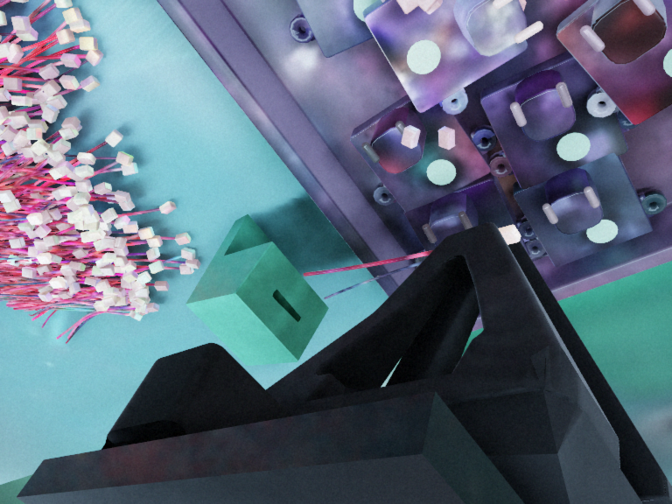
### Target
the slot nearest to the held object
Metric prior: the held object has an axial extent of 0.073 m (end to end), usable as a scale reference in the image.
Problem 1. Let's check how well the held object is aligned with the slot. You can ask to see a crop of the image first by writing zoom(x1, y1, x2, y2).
zoom(200, 160, 450, 410)
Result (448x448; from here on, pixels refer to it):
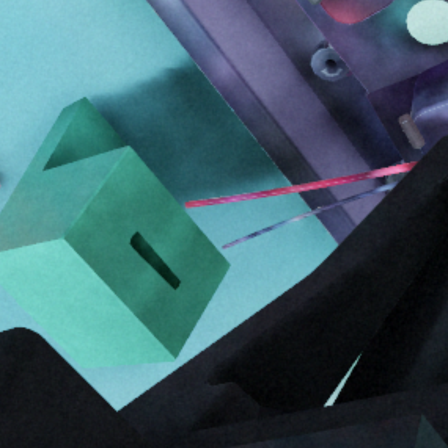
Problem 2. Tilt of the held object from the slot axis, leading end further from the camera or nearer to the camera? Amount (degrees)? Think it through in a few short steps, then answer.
If it were straight, the held object would be seen about 44° from end-on
It's seen about 47° from end-on
Its rear end leans 47 - 44 = 3° further from the camera, so its leading end points nearer to the camera
=> nearer, 3 degrees
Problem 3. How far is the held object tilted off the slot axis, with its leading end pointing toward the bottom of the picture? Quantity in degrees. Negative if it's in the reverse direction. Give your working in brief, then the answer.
Leading end at (204, 226)
30 mm back along its center line: (331, 194)
If it were straight, that would be at (327, 201)
The difference has a component of 6.5 px toward the top of the picture
At about 5.99 px/mm, that's 6.5 / 5.99 = 1.1 mm
Its rear end leans asin(1.1 / 30) = 2° that way, so its leading end points toward the bottom of the picture
=> +2
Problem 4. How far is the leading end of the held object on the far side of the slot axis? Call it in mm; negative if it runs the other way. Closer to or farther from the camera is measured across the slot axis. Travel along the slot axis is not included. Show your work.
Leading end at (204, 226), slot at (155, 262)
Gap along the axis ≈ 15.7 mm
Pushed straight in, it lands at (150, 237)
Its miss has a component of 0.8 px nearer to the camera
Scale that way ≈ 3.88 px/mm
Offset = 0.8 / 3.88 = 0.2 mm
=> -0.2
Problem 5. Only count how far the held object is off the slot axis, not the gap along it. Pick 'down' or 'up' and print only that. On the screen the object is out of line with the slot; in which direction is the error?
up
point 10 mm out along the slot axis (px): (189, 256)
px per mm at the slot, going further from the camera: 3.9
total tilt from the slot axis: 4 degrees
